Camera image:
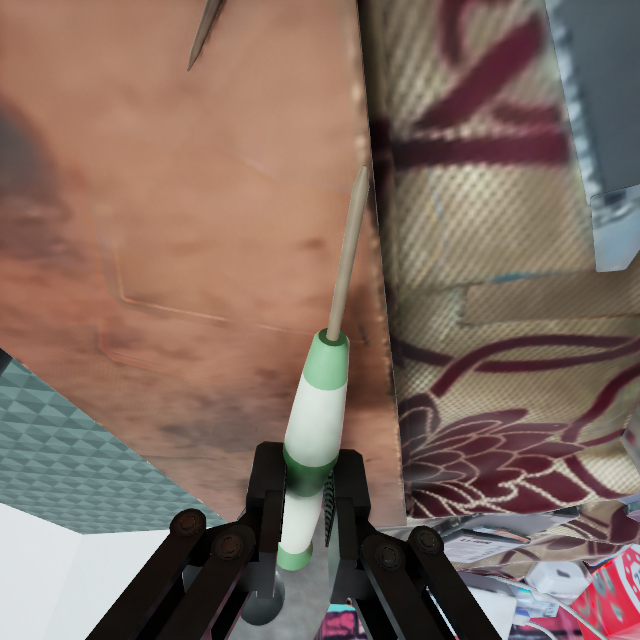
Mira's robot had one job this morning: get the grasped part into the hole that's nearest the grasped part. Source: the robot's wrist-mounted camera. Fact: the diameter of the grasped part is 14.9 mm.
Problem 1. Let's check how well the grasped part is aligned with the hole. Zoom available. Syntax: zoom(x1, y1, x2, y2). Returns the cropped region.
zoom(200, 440, 400, 640)
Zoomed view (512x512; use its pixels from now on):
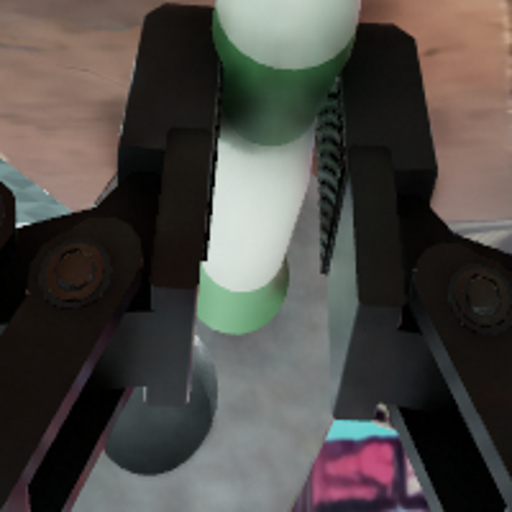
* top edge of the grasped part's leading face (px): x=237, y=225
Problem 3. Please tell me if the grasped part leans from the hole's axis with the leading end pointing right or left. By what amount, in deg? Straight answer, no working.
left, 1 degree
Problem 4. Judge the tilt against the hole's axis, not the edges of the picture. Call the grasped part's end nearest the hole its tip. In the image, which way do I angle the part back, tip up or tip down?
Tip up
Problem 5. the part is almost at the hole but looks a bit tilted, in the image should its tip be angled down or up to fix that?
its tip should be angled up.
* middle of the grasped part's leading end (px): x=235, y=279
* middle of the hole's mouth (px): x=154, y=395
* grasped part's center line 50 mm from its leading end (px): x=270, y=97
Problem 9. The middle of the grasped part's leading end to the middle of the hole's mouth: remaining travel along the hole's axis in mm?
Hard to tell from nearly end-on: roughly 9 to 28 mm. A look from the side would settle it.
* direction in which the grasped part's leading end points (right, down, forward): [-0.12, 0.77, 0.62]
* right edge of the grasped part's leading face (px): x=286, y=281
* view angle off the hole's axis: 7 degrees
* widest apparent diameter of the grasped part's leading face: 113 px
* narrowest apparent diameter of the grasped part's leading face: 102 px
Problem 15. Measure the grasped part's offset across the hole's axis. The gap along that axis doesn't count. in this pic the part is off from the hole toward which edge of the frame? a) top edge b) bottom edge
a
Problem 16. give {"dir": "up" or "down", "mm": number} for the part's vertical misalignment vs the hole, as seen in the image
{"dir": "up", "mm": 10.9}
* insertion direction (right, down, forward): [-0.10, 0.67, 0.73]
